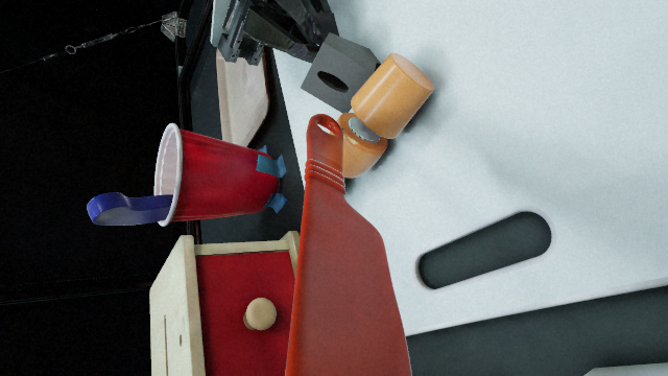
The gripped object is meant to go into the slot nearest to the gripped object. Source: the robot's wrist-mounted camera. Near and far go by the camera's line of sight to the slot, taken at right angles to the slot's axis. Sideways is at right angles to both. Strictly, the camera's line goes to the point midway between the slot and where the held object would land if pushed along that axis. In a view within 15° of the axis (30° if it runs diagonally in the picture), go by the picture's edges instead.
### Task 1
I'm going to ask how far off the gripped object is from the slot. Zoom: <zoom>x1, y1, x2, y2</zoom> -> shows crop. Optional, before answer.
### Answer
<zoom>220, 10, 430, 220</zoom>
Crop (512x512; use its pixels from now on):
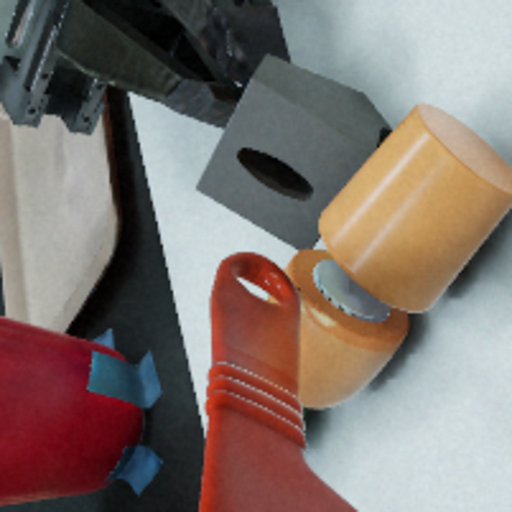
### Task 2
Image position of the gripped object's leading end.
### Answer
(256, 265)
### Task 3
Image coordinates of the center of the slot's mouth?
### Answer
(275, 174)
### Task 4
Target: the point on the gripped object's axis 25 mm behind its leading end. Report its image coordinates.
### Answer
(259, 308)
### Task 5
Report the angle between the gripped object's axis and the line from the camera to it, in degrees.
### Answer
24°
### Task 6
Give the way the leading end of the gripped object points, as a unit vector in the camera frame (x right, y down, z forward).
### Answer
[-0.05, -0.57, 0.82]
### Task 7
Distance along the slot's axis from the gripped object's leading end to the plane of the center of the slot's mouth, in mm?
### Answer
33.4 mm
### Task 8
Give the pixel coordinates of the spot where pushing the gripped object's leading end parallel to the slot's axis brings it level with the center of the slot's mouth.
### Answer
(278, 211)
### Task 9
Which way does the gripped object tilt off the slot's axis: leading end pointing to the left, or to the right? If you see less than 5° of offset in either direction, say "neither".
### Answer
left
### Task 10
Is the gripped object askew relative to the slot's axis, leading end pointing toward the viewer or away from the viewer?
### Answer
away
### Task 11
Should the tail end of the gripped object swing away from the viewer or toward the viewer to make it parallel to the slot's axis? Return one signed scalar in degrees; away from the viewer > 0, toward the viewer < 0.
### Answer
9
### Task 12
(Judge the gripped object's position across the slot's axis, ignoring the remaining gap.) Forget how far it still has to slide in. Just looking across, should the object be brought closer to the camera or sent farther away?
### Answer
closer
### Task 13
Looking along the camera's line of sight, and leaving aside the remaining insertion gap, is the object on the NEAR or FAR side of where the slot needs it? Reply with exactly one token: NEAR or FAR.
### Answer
FAR
